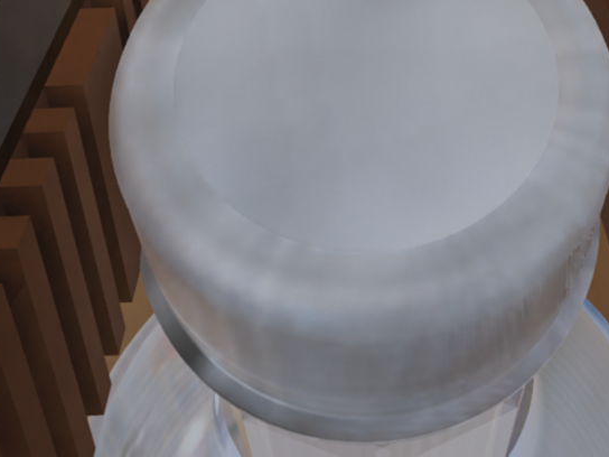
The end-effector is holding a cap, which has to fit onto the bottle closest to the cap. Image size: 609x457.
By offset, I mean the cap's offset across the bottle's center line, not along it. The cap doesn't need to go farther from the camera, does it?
No, it doesn't.

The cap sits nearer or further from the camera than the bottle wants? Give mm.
Further, 3 mm.

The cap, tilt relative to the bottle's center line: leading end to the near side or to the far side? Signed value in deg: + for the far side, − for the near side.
7

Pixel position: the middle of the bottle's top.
[376, 289]

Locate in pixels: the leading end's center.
[370, 209]

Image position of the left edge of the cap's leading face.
[142, 212]

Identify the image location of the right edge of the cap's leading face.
[593, 205]

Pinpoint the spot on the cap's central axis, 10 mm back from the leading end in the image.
[368, 135]

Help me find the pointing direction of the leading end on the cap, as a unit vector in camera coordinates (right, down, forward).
[-0.03, 0.58, 0.81]

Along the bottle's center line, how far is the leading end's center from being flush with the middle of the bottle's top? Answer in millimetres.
6 mm

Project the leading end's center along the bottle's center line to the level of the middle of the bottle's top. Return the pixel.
[370, 254]

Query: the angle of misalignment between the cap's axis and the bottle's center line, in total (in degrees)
7°
